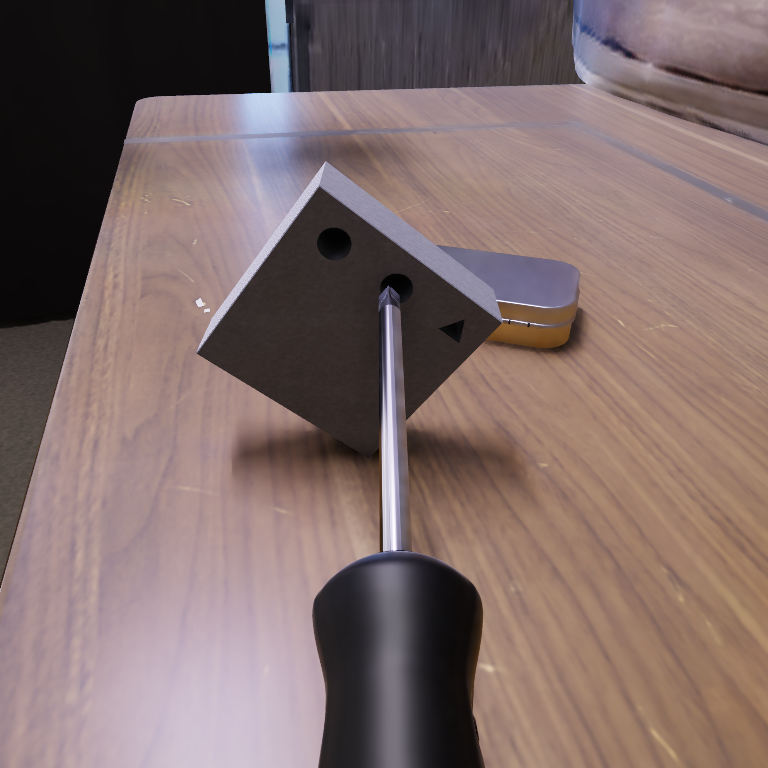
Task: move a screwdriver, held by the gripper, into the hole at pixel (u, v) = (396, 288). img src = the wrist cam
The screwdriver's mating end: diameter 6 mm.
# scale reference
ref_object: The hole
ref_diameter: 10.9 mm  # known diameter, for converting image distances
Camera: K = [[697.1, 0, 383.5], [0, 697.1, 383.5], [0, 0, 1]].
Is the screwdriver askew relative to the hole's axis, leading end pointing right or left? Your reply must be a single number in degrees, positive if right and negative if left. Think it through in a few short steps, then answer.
Leading end at [388, 288]
50 mm back along its center line: [391, 396]
If it were straight, that would be at [388, 381]
The difference has a component of 2.5 px right
At about 4.31 px/mm, that's 2.5 / 4.31 = 0.6 mm
Its rear end leans asin(0.6 / 50) = 1° that way, so its leading end points left
Final answer: -1

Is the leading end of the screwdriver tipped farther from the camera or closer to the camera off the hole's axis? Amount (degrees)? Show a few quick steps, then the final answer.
Leading end at [388, 288]
50 mm back along its center line: [391, 396]
If it were straight, that would be at [388, 381]
The difference has a component of 15.6 px farther from the camera
At about 3.6 px/mm, that's 15.6 / 3.6 = 4.3 mm
Its rear end leans asin(4.3 / 50) = 5° that way, so its leading end points closer to the camera
Final answer: 5 deg closer

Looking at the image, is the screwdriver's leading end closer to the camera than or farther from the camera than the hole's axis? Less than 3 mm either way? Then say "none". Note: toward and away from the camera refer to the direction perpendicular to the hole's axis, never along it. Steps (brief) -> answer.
Leading end at [388, 288], hole at [396, 288]
Gap along the axis ≈ 23.9 mm
Pushed straight in, it lands at [389, 256]
Its miss has a component of 32.9 px closer to the camera
Scale that way ≈ 2.86 px/mm
Offset = 32.9 / 2.86 = 11.5 mm
Final answer: Closer

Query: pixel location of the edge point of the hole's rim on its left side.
[379, 289]

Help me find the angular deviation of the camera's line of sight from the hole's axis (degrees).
25
